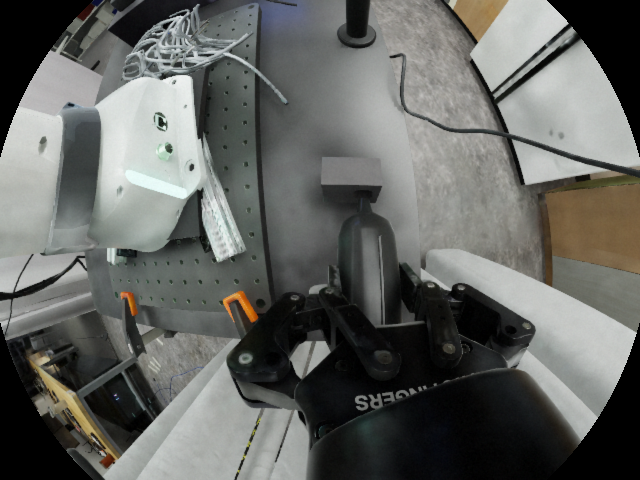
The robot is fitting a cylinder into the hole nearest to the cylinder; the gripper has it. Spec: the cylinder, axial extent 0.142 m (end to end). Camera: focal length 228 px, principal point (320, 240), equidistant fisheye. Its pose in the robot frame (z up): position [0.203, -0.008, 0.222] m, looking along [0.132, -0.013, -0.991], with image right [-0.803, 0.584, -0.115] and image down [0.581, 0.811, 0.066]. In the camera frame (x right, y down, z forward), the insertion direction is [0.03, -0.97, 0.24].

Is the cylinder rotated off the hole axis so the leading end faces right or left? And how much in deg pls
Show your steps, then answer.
Leading end at (363, 200)
50 mm back along its center line: (366, 256)
If it were straight, that would be at (364, 258)
The difference has a component of 2.1 px right
At about 1.27 px/mm, that's 2.1 / 1.27 = 1.7 mm
Its tail end leans asin(1.7 / 50) = 2° that way, so its leading end points left
=> 2 degrees left
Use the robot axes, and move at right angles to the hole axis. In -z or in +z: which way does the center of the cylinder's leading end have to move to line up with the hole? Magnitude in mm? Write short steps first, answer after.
Move right ≈ -0.3 mm, along [-0.82, 0.56, 0.08]
Move away from the camera ≈ -0.1 mm, along [0.11, 0.29, -0.95]
z: -0.3 × 0.08 + -0.1 × -0.95 = 0.1 mm
=> 0.1 mm +z
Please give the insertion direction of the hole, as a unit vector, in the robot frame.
[-0.56, -0.77, -0.30]
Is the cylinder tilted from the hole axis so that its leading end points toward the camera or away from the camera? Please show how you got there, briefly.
If it were straight, the cylinder would be seen about 66° from end-on
It's seen about 58° from end-on
Its tail end leans 66 - 58 = 8° toward the camera, so its leading end points away from the camera
=> away
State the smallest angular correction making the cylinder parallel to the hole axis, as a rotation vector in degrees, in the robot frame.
[-6, 5, -1]
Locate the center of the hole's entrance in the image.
(363, 194)
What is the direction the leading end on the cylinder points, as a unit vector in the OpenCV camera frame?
[0.03, -0.93, 0.37]
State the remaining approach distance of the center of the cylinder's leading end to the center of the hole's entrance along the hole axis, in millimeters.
5.8 mm
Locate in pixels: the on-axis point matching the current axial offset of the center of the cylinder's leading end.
(363, 200)
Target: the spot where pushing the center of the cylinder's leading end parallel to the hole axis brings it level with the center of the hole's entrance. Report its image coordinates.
(363, 194)
